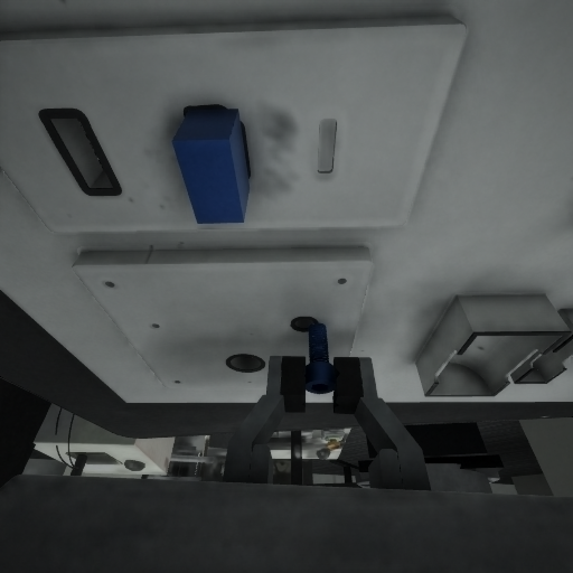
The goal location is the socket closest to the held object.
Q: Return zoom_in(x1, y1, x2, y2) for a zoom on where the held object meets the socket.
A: zoom_in(250, 300, 370, 420)
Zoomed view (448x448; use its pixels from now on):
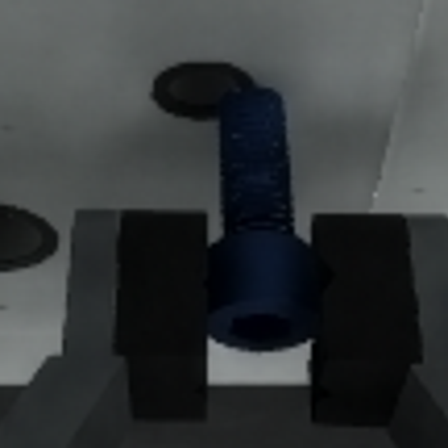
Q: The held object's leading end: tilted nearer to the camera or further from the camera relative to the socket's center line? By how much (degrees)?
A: further, 1°
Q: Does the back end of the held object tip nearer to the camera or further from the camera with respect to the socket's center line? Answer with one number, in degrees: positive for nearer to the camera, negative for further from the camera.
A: 1
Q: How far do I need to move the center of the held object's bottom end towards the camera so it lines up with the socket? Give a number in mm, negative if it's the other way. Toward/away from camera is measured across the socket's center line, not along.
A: 1.6
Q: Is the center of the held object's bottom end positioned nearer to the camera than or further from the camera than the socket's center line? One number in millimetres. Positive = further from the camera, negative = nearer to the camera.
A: 1.6
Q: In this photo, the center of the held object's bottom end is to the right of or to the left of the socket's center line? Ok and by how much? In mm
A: right, 5.6 mm
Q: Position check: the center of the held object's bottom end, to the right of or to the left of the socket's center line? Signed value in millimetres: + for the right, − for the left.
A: 5.6
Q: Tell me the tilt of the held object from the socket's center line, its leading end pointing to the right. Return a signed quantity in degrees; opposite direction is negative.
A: 1
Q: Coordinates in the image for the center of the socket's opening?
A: (203, 91)
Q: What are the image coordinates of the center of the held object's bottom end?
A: (250, 101)
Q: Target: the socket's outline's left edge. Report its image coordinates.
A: (167, 93)
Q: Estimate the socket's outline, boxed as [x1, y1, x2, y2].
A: [167, 70, 239, 111]
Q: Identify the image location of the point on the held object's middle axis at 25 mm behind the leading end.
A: (259, 295)
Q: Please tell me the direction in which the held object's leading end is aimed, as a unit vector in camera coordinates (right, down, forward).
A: [0.02, -0.74, 0.67]
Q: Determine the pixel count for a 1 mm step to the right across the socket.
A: 8.2
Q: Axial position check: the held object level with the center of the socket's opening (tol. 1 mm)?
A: yes
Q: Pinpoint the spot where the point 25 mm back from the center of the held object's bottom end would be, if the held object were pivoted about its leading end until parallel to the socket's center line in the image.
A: (263, 297)
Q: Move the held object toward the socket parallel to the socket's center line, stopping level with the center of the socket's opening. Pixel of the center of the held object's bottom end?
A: (250, 97)
